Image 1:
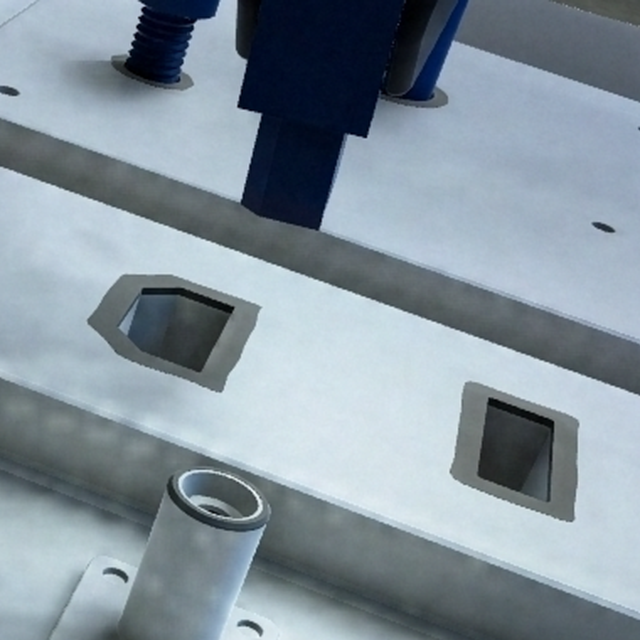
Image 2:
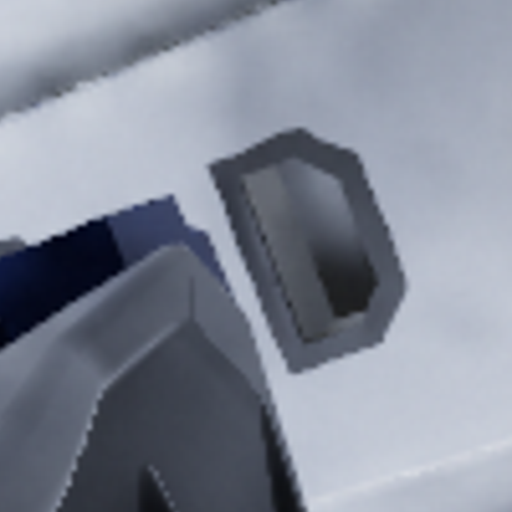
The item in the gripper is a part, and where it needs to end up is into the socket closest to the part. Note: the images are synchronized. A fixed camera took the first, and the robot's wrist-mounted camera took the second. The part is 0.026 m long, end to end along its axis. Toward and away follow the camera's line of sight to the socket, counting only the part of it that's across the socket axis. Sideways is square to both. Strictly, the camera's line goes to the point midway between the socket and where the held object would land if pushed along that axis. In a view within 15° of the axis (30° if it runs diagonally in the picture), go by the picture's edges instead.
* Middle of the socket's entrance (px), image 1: [175, 323]
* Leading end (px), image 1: [288, 193]
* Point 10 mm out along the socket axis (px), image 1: [204, 238]
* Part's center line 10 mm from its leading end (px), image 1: [313, 96]
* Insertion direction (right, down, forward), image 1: [-0.24, 0.82, 0.52]
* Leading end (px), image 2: [195, 309]
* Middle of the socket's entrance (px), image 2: [311, 246]
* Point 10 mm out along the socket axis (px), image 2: [279, 264]
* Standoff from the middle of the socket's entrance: 17.1 mm
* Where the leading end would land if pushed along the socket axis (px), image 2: [258, 274]
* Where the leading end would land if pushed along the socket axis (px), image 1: [235, 341]

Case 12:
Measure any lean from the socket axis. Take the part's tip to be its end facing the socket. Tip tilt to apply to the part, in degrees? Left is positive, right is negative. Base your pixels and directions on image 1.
+5°

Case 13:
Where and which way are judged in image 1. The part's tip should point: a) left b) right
a
